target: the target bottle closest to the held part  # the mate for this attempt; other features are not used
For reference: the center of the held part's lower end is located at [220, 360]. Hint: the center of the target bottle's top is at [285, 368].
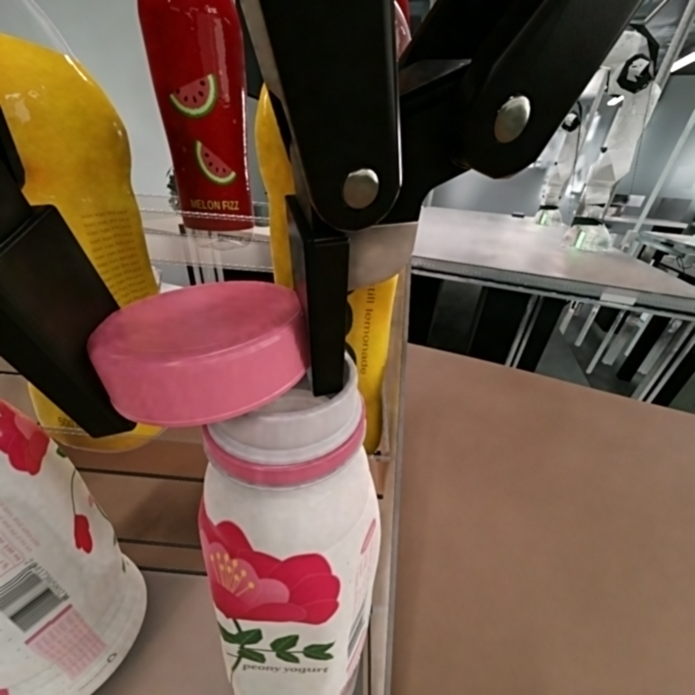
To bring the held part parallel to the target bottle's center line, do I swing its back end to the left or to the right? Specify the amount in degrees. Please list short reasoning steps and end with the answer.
Leading end at [220, 360]
10 mm back along its center line: [208, 319]
If it were straight, that would be at [213, 319]
The difference has a component of 4.9 px to the left
At about 5.35 px/mm, that's 4.9 / 5.35 = 0.9 mm
Its back end leans asin(0.9 / 10) = 5° that way, so its leading end points to the right
Final answer: right, 5°
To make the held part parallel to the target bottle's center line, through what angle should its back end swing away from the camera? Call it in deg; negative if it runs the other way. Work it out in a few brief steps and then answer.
If it were straight, the held part would be seen about 59° from end-on
It's seen about 61° from end-on
Its back end leans 61 - 59 = 2° further from the camera, so its leading end points nearer to the camera
Final answer: -2
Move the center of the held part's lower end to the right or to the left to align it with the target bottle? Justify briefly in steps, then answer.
Leading end at [220, 360], target bottle at [285, 368]
Gap along the axis ≈ 3.8 mm
Pushed straight on, it lands at [223, 375]
Its miss has a component of 62.9 px to the left
Scale that way ≈ 4.5 px/mm
Offset = 62.9 / 4.5 = 14.0 mm
Final answer: right
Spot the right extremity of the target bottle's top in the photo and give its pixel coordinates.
[354, 359]
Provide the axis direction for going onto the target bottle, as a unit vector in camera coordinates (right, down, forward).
[-0.07, 0.86, 0.50]
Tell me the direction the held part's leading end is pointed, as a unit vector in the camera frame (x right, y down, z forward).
[0.03, 0.87, 0.50]
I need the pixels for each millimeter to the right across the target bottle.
4.3
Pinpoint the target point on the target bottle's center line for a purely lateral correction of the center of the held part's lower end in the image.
[285, 354]
